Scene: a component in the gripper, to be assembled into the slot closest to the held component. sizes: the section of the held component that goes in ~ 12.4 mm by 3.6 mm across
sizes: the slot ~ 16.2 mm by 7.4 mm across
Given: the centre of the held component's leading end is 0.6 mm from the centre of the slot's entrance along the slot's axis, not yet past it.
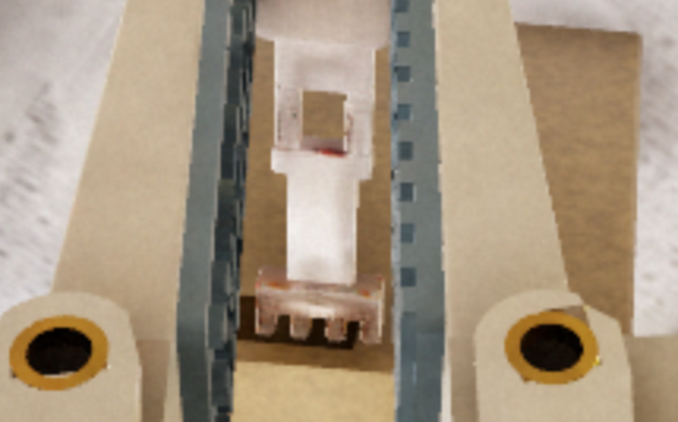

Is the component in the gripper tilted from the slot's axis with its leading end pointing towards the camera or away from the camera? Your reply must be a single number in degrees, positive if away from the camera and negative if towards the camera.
0
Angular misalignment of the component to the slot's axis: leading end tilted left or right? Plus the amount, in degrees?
0 deg
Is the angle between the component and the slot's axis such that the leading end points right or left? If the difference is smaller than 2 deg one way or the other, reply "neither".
neither
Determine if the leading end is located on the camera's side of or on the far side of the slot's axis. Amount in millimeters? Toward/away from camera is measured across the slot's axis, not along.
camera's side, 2 mm
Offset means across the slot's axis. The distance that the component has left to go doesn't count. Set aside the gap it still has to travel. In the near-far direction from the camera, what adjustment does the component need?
Move it farther from the camera.
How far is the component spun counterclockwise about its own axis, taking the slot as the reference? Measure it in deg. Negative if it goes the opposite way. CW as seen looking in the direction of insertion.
0
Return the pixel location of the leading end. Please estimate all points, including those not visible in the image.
[319, 330]
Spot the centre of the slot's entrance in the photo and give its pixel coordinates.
[279, 320]
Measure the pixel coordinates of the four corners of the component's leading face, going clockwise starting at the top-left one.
[261, 314], [382, 325], [378, 346], [255, 335]
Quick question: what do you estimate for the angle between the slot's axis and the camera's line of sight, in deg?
52 deg
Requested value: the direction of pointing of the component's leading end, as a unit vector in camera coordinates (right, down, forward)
[-0.08, 0.86, 0.51]
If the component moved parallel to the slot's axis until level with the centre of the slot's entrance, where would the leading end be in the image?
[319, 334]
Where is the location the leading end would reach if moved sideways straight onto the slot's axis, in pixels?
[279, 316]
